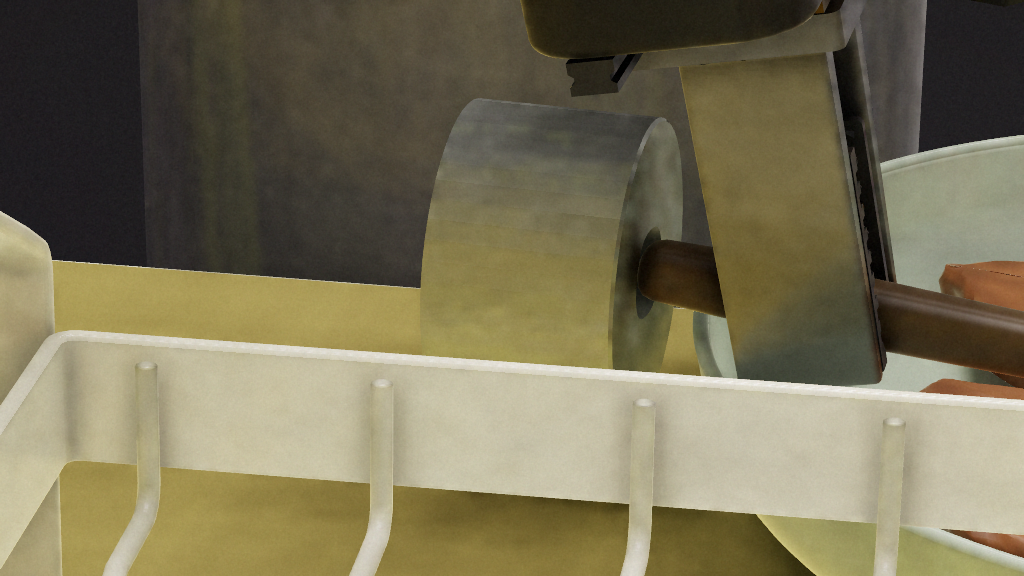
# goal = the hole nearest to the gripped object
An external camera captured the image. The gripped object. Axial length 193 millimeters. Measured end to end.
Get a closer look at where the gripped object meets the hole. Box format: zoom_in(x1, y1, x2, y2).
zoom_in(520, 160, 740, 380)
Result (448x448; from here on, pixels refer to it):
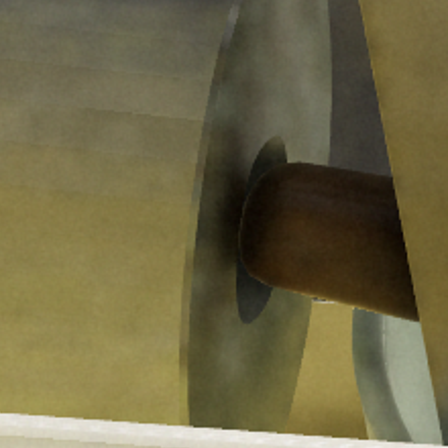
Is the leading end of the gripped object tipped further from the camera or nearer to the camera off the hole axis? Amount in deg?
nearer, 3 degrees
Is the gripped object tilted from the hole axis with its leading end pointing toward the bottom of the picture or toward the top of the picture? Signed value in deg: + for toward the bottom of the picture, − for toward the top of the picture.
-4
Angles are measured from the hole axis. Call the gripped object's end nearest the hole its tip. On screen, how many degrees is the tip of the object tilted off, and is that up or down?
4°, up
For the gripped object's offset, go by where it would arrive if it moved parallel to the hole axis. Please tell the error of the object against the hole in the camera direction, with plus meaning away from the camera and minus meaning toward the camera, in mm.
-9.5 mm
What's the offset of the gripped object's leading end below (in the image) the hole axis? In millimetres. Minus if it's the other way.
-0.9
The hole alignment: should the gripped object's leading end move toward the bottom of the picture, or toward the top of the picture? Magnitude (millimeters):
down, 0.9 mm
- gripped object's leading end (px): (246, 217)
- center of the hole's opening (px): (262, 229)
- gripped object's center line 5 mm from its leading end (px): (305, 228)
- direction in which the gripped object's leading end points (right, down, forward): [-0.96, -0.19, 0.19]
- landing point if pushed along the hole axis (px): (240, 216)
